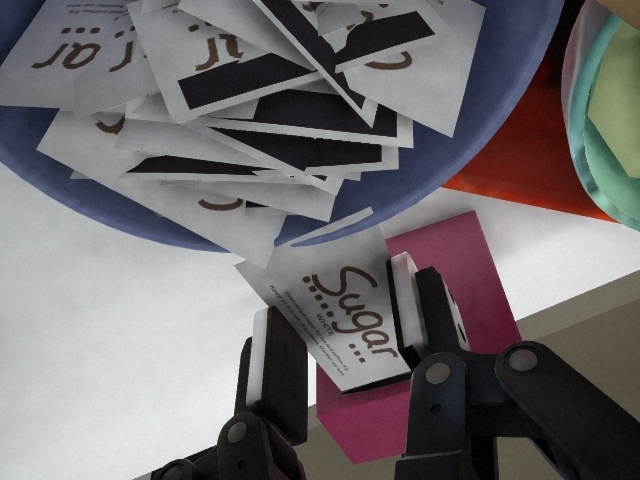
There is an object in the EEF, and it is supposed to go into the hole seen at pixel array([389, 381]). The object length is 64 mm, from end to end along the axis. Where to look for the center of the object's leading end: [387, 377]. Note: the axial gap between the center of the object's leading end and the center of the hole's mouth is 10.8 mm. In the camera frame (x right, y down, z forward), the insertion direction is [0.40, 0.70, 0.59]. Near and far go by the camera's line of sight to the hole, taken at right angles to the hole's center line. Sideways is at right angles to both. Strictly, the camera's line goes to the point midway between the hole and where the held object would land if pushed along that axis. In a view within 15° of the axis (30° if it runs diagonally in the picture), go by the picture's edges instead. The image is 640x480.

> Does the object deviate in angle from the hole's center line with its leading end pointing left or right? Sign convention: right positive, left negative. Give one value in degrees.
1
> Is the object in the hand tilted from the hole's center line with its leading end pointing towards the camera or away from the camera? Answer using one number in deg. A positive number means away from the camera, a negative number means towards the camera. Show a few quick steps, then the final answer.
Leading end at [387, 377]
50 mm back along its center line: [322, 272]
If it were straight, that would be at [328, 278]
The difference has a component of 8.1 px away from the camera
At about 2.23 px/mm, that's 8.1 / 2.23 = 3.6 mm
Its tail end leans asin(3.6 / 50) = 4° that way, so its leading end points towards the camera
Answer: -4
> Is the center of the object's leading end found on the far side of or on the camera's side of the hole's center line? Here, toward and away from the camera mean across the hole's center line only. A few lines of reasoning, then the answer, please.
Leading end at [387, 377], hole at [389, 381]
Gap along the axis ≈ 10.8 mm
Pushed straight in, it lands at [397, 395]
Its miss has a component of 16.1 px towards the camera
Scale that way ≈ 2.35 px/mm
Offset = 16.1 / 2.35 = 6.9 mm
Answer: Camera's side
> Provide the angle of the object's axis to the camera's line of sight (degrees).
43°
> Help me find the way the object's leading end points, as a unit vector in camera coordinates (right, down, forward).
[0.44, 0.73, 0.53]
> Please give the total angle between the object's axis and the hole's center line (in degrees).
4°
